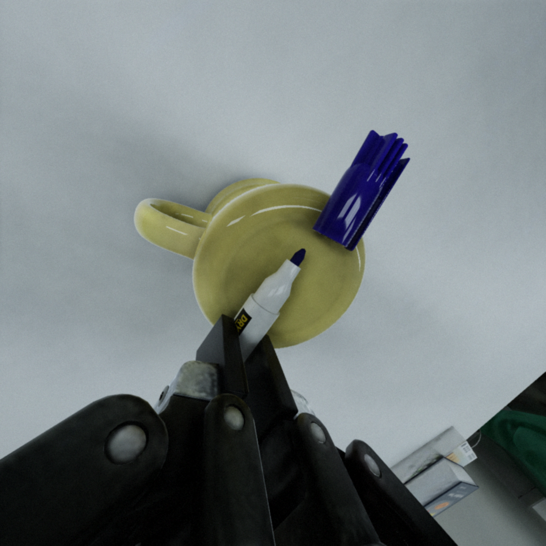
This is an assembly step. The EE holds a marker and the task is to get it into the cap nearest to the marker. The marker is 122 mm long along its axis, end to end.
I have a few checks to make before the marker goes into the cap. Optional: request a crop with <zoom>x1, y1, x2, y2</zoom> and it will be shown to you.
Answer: <zoom>260, 190, 370, 300</zoom>
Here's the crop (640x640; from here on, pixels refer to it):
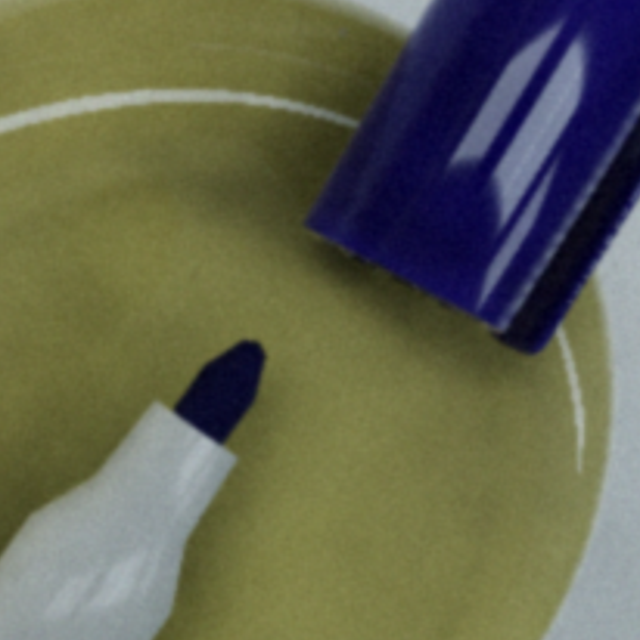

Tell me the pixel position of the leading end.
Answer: (258, 341)

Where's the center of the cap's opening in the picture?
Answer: (399, 280)

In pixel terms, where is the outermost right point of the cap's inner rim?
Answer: (484, 326)

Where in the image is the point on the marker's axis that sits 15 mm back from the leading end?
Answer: (136, 513)

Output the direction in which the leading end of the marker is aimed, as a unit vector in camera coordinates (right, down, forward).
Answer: [0.57, -0.81, -0.12]

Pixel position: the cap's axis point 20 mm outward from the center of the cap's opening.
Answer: (255, 519)

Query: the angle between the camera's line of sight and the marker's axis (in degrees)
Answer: 85.7

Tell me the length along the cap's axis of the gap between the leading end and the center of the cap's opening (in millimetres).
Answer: 8.2

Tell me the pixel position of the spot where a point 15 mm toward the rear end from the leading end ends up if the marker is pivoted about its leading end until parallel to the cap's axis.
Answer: (157, 519)

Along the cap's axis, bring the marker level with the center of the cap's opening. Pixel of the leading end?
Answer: (318, 236)

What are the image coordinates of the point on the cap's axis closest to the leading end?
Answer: (338, 382)

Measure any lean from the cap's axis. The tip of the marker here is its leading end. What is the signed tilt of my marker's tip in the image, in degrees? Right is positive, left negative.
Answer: 5.4°

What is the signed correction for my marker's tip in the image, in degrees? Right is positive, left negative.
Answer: -5.4°

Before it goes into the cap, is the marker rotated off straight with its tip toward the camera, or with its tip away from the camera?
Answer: It's rotated with its tip away from the camera.

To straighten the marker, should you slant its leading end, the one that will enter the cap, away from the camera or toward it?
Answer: toward

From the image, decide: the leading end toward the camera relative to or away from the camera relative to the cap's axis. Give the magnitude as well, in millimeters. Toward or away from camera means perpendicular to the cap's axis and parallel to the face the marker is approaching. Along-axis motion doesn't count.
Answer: Hard to tell from this view: probably between 14.0 mm toward and 8.0 mm away. I'd look again from closer, or from another side.

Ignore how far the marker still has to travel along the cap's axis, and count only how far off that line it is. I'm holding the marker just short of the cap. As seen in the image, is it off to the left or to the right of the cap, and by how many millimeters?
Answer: To the left, 6.3 mm

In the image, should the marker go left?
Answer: No
